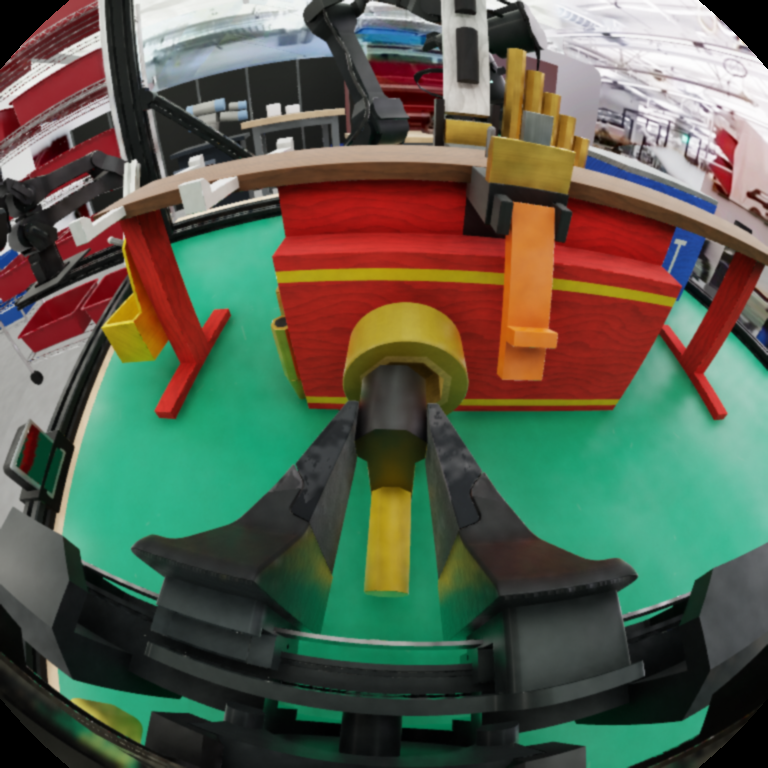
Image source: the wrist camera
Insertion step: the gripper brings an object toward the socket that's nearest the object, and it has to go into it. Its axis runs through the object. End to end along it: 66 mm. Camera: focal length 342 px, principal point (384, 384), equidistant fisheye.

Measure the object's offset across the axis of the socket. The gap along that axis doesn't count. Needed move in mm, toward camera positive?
-4.1 mm

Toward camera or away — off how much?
4.1 mm toward the camera.

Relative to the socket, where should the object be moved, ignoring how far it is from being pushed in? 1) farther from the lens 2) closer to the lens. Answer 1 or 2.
1

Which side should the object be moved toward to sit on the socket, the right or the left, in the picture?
right
